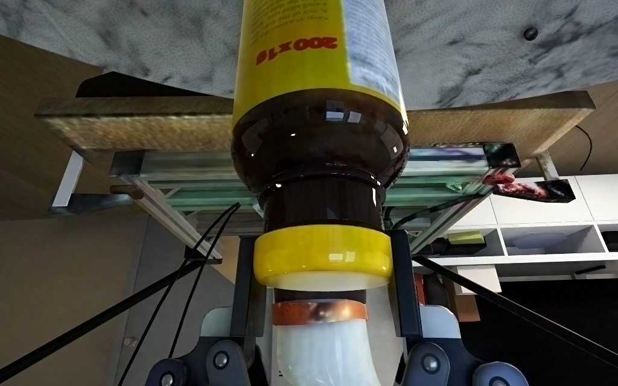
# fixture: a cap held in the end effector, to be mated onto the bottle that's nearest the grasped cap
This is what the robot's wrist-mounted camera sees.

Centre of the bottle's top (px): [323, 240]
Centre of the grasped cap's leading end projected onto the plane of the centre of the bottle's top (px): [323, 243]
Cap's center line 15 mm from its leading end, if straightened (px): [325, 283]
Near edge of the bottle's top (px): [322, 219]
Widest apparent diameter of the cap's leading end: 138 px
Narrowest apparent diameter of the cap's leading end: 37 px
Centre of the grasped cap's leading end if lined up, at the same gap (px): [323, 243]
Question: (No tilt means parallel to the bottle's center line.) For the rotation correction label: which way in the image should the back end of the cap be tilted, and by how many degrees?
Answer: Right, 1.8°
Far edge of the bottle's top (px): [324, 255]
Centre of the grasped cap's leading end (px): [323, 246]
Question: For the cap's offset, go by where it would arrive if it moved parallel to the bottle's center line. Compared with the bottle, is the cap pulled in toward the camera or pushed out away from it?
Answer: Pushed out
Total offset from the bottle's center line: 3.9 mm
